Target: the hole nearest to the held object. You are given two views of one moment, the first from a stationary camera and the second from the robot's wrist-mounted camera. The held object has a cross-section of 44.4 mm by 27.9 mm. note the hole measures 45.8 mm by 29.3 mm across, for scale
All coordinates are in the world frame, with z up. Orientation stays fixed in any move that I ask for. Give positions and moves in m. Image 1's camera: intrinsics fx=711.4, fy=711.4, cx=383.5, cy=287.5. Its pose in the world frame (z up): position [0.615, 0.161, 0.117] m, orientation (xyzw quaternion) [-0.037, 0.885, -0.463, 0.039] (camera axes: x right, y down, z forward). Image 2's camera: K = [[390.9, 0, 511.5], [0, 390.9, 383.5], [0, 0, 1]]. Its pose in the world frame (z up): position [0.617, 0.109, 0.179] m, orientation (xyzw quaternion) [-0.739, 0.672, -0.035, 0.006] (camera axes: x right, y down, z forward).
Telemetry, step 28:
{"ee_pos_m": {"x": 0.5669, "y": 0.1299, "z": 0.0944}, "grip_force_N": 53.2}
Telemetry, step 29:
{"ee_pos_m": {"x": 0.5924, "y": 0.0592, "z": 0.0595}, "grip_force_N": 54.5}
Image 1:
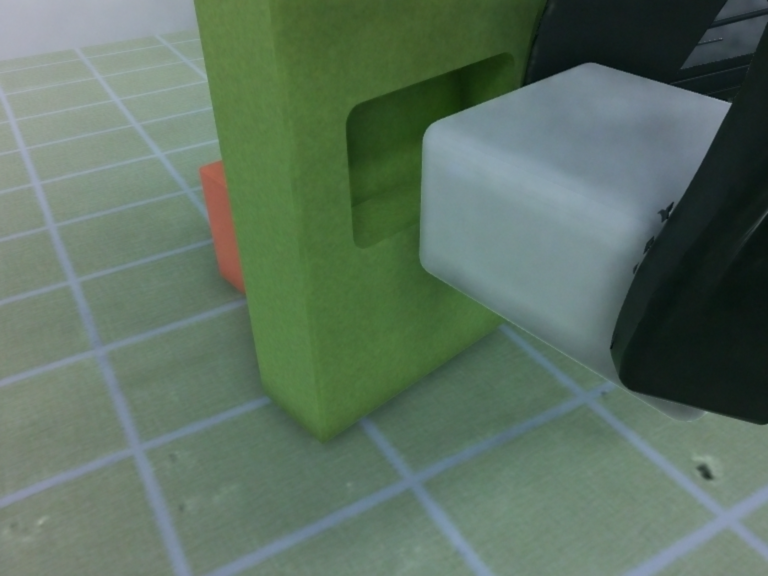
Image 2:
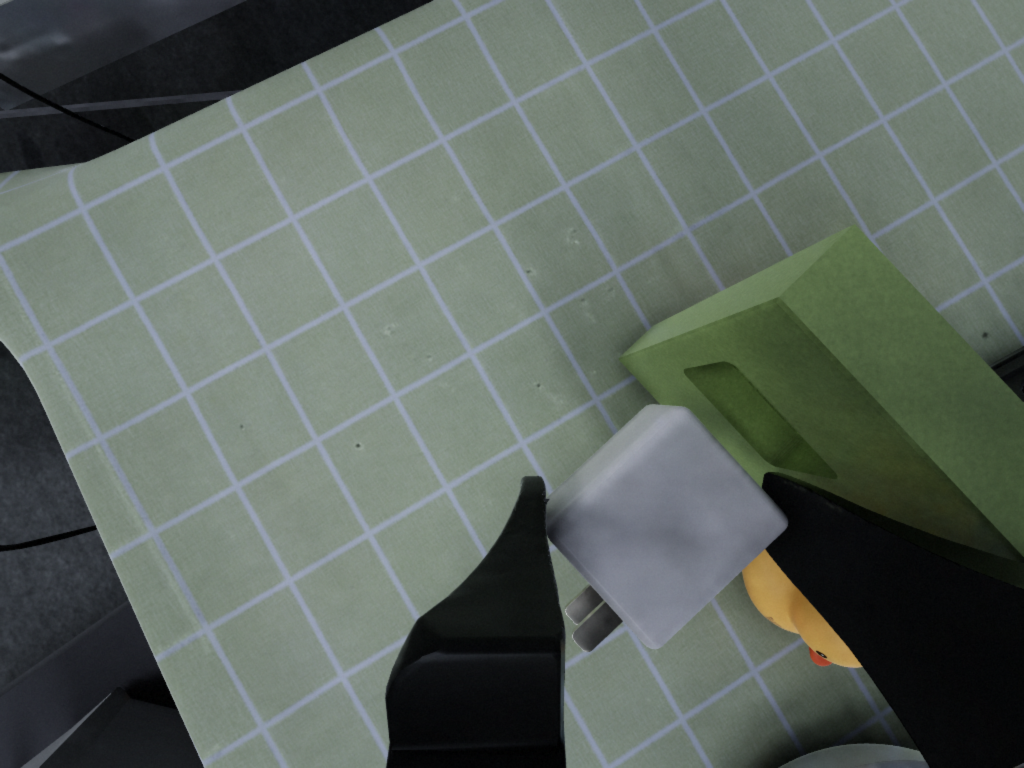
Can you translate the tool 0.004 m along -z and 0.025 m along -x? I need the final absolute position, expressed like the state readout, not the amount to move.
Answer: {"x": 0.5674, "y": 0.0592, "z": 0.0555}
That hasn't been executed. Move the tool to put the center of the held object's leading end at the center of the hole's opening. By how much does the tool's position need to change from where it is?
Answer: {"x": 0.0118, "y": -0.0129, "z": -0.0036}
